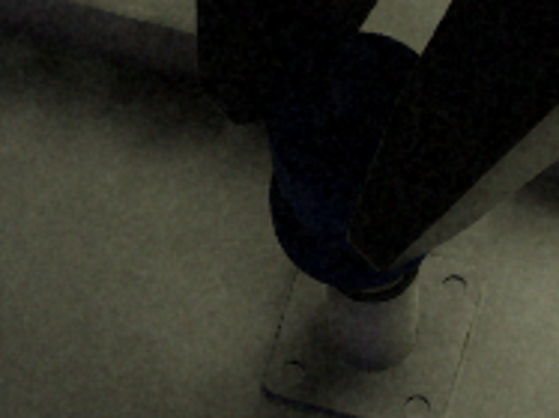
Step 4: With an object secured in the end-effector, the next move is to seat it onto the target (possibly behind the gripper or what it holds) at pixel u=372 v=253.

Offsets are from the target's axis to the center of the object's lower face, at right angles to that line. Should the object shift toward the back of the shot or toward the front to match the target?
Toward the front
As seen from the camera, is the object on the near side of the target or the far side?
far
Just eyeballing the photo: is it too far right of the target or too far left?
It's too far left.
